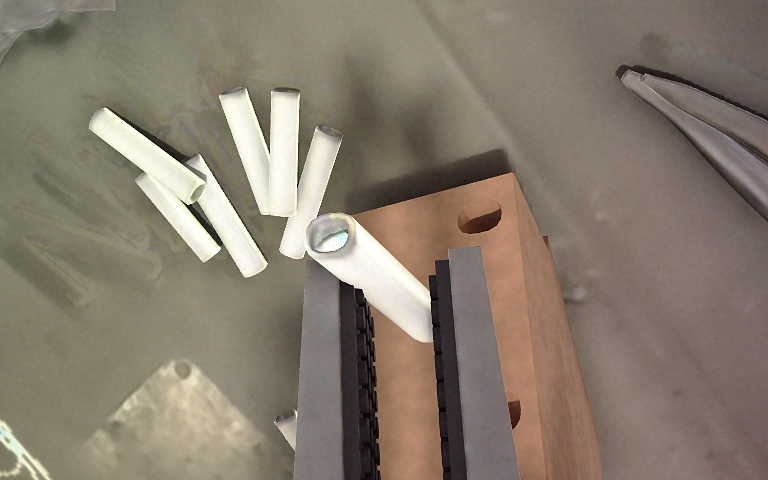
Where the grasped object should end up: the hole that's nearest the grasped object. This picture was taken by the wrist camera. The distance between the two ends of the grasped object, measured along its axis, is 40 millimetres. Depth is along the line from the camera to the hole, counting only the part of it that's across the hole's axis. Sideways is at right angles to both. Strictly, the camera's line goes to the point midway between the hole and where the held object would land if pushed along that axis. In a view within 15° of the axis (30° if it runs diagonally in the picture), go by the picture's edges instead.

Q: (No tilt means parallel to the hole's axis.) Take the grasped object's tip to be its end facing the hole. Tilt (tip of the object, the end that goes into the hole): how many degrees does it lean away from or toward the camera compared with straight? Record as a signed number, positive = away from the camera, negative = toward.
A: 13°
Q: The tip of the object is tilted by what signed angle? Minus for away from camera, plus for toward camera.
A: -13°
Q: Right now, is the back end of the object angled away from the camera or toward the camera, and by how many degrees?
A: Toward the camera, 13 degrees
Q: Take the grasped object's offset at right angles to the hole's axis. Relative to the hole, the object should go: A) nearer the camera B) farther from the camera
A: B
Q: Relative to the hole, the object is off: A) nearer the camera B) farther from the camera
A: A
